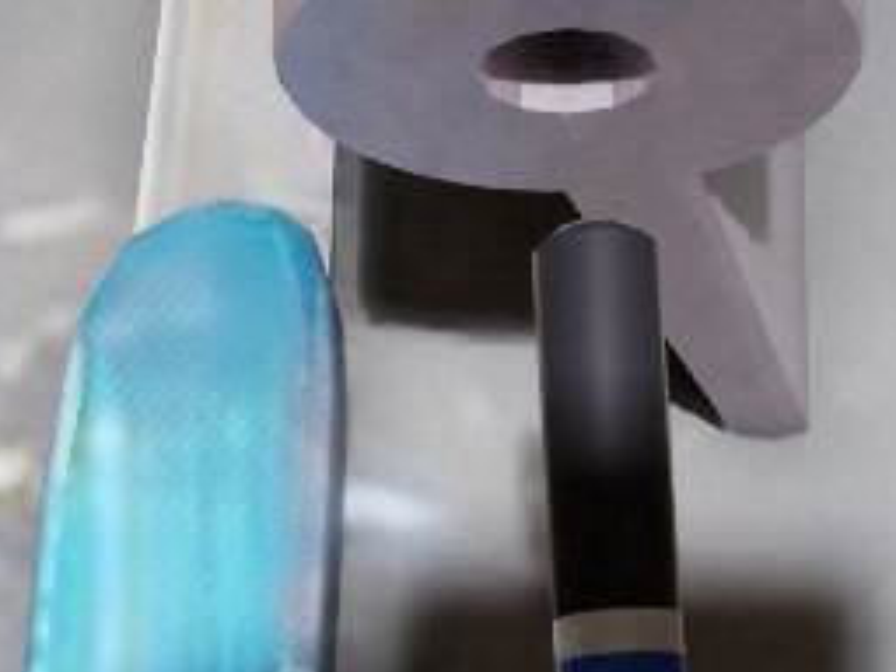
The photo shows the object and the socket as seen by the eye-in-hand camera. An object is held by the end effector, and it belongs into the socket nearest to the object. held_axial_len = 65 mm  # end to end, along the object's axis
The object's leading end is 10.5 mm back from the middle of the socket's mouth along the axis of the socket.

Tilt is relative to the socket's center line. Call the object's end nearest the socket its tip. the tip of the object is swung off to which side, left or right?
left
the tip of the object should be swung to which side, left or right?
right
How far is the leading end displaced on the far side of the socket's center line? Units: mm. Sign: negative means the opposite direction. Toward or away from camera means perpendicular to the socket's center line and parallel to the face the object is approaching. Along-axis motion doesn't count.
-1.6
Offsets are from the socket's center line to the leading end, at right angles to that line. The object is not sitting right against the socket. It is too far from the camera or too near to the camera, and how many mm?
Too near to the camera, by 1.6 mm.
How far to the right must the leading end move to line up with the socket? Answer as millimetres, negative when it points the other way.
-1.5
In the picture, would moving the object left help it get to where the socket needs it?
Yes
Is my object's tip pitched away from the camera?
No.
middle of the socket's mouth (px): (567, 72)
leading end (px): (593, 226)
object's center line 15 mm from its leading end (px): (608, 475)
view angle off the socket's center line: 64°
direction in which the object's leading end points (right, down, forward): [-0.06, -1.00, 0.05]
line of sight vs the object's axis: 72°
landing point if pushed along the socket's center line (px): (592, 59)
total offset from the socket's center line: 2.2 mm
